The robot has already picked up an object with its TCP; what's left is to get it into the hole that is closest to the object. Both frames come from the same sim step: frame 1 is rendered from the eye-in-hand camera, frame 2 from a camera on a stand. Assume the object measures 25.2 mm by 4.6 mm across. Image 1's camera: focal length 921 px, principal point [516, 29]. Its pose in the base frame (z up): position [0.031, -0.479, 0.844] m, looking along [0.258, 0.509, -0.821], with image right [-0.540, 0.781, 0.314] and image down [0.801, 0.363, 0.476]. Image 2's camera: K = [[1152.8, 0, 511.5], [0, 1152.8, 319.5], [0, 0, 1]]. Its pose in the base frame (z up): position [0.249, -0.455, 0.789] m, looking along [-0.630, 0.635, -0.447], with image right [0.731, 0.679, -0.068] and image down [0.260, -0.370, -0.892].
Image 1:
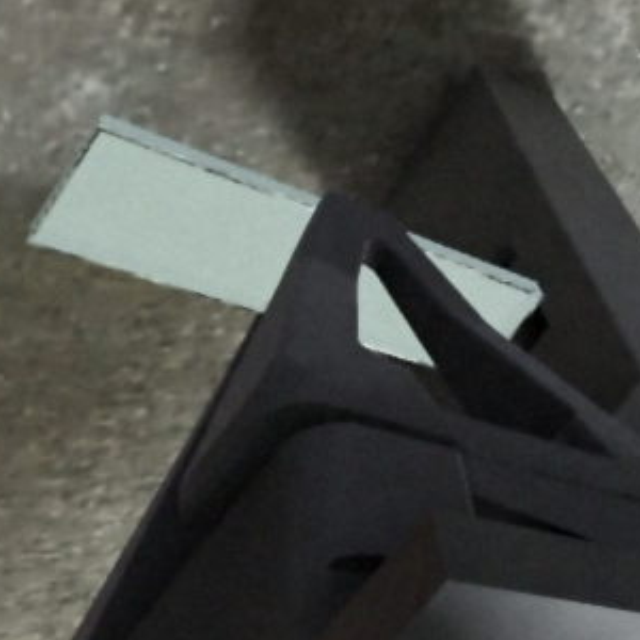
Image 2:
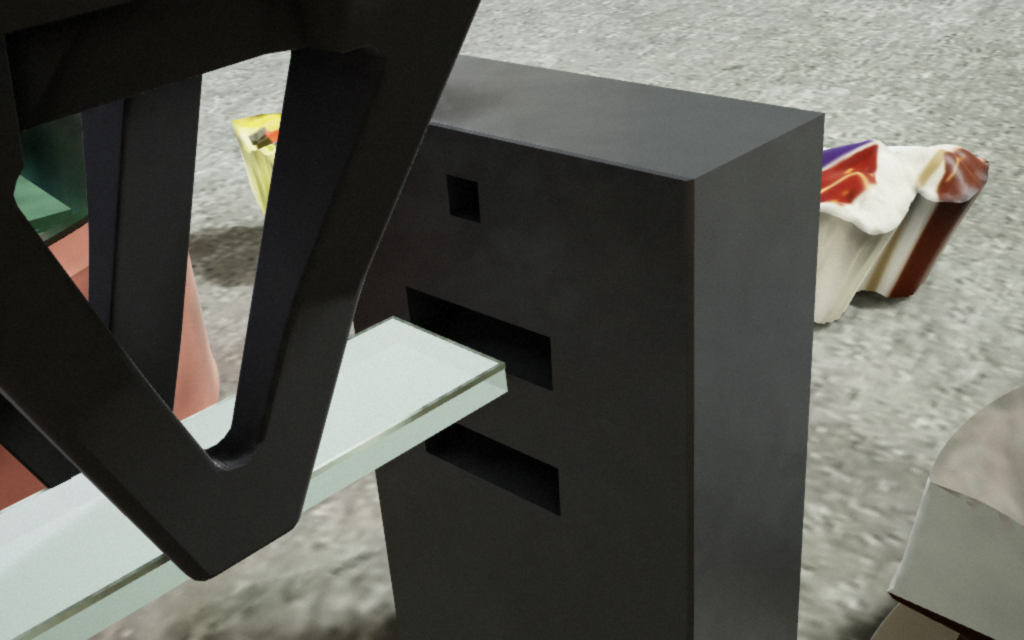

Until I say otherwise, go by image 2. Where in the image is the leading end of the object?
[448, 351]
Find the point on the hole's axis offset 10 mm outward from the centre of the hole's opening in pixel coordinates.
[426, 363]
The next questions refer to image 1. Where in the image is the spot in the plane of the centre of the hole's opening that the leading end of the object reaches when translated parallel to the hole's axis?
[512, 333]
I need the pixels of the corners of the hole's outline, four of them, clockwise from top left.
[535, 297], [549, 325], [475, 421], [465, 390]
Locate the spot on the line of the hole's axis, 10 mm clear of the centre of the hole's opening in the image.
[468, 350]
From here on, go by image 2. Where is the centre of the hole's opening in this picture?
[476, 336]
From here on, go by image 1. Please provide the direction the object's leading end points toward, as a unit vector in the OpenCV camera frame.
[0.76, 0.43, 0.49]
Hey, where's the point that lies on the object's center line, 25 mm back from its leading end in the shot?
[413, 299]
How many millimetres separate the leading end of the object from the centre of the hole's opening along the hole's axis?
2 mm
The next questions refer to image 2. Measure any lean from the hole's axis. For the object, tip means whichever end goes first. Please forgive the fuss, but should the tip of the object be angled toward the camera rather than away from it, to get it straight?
No
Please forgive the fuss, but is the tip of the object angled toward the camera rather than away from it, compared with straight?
Yes
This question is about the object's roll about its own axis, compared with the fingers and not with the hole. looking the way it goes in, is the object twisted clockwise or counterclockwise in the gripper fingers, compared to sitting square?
counterclockwise
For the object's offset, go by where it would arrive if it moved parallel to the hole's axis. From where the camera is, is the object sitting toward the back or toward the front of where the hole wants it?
back
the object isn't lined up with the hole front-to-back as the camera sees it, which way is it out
back, away from the camera
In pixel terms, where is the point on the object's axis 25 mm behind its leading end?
[309, 426]
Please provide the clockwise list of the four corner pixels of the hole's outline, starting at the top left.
[405, 286], [550, 337], [553, 391], [411, 335]
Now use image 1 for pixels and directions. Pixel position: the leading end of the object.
[506, 331]
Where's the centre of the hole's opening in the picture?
[505, 359]
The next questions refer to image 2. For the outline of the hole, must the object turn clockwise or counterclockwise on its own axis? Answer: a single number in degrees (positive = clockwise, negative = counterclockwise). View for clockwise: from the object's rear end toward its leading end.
1
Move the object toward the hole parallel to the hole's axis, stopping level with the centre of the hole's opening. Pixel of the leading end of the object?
[456, 347]
